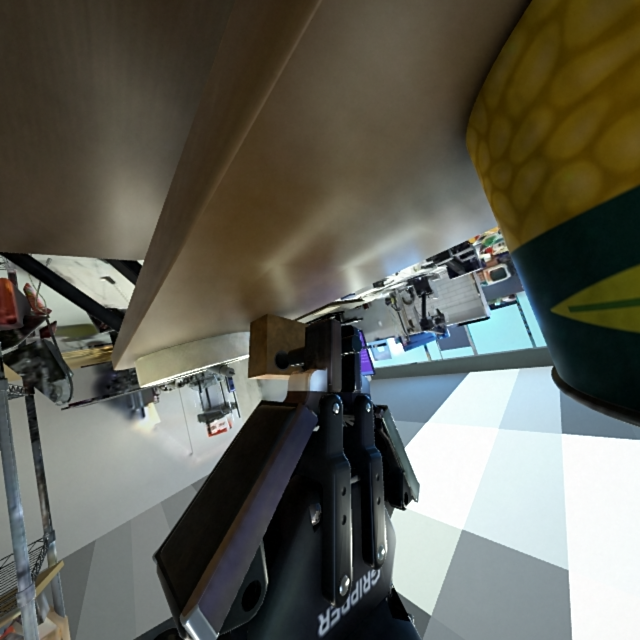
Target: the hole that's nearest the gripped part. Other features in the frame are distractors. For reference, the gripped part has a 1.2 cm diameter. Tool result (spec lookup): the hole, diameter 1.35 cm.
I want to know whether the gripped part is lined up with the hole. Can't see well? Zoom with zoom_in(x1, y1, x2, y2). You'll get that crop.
zoom_in(220, 330, 320, 430)
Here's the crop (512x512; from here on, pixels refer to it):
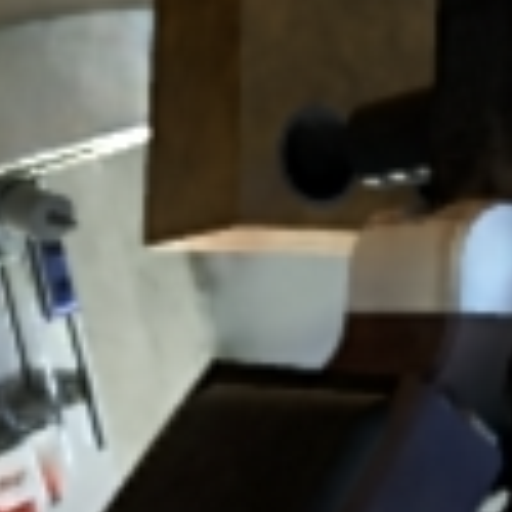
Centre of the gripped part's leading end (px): (378, 142)
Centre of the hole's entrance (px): (320, 156)
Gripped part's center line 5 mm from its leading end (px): (401, 137)
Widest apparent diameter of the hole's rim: 90 px
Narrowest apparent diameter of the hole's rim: 70 px
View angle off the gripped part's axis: 38°
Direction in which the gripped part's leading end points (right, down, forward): [-0.69, 0.25, 0.68]
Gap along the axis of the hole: 0.022 m
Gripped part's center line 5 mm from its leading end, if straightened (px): (403, 136)
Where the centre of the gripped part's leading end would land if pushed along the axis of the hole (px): (281, 169)
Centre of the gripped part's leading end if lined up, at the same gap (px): (418, 129)
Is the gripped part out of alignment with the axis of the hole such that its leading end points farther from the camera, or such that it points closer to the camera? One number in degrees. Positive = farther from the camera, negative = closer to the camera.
4
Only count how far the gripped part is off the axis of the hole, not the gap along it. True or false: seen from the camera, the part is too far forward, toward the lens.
True
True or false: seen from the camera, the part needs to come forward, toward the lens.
False
